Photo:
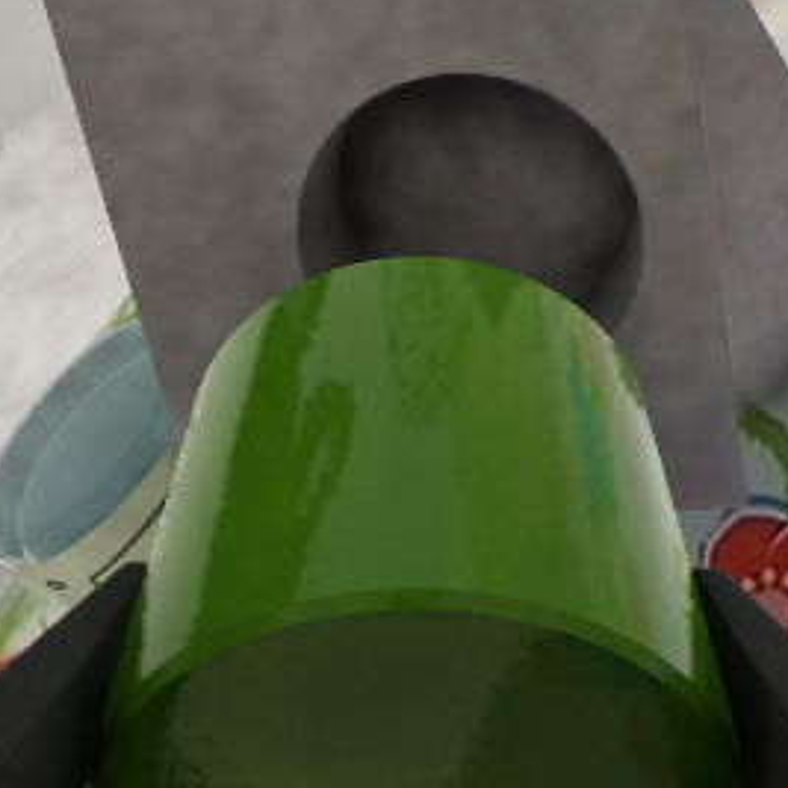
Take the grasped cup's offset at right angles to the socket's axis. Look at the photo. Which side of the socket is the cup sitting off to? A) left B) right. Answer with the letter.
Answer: B
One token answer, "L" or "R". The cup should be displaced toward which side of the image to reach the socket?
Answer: L
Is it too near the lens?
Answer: No
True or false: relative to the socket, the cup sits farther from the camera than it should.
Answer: True
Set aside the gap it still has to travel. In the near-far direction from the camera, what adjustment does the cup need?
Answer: Move it nearer the camera.
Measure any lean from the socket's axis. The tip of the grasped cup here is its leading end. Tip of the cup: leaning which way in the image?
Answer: Left
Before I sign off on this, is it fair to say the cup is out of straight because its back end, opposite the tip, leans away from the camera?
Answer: Yes
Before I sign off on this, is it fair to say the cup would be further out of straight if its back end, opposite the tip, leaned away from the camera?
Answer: Yes
